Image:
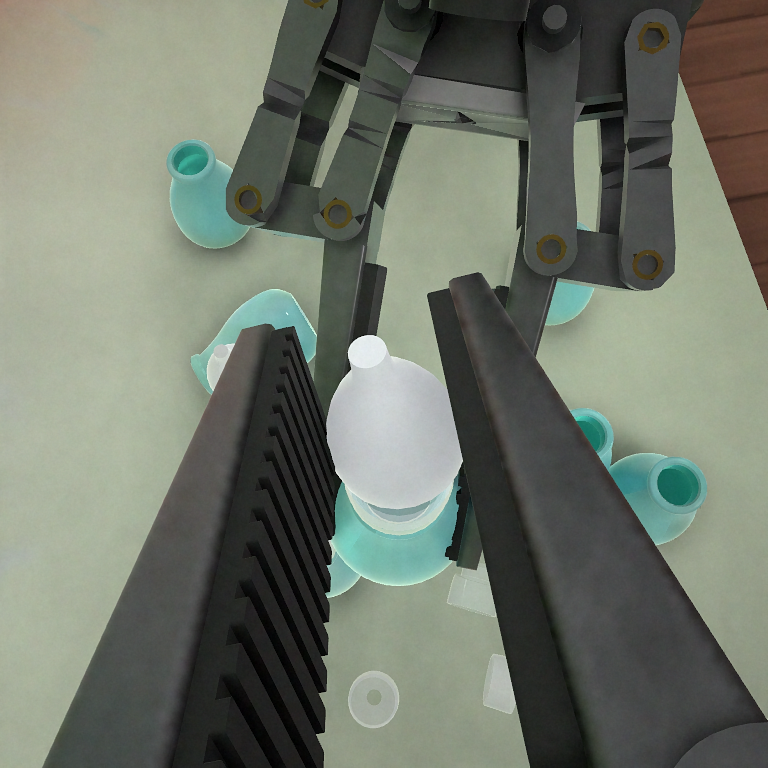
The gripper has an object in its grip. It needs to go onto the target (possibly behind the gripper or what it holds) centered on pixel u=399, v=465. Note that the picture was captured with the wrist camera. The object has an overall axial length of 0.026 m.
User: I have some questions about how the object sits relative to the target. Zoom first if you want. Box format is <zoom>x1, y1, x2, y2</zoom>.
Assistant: <zoom>230, 240, 560, 570</zoom>
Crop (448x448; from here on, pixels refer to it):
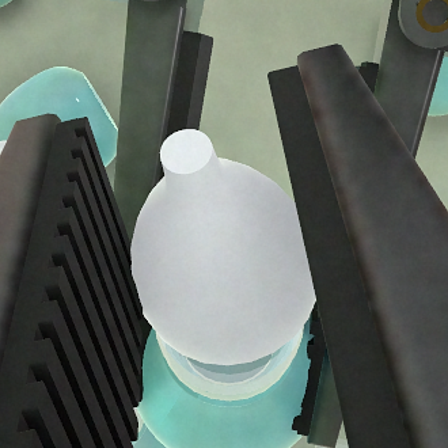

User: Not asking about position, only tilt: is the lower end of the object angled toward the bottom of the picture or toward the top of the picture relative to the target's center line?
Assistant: Down

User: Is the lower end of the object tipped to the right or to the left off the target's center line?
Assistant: Right

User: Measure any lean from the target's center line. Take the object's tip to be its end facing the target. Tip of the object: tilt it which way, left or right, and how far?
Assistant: 8° to the left

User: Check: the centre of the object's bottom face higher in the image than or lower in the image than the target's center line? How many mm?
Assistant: Lower, 0.4 mm
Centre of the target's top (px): (229, 306)
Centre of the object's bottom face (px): (229, 280)
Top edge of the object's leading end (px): (231, 202)
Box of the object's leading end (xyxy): [141, 202, 320, 367]
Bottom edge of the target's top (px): (229, 383)
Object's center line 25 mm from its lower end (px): (189, 157)
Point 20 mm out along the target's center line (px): (228, 270)
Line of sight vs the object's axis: 27 degrees
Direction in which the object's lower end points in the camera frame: [0.16, 0.50, 0.85]
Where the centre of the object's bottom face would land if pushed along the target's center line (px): (230, 309)
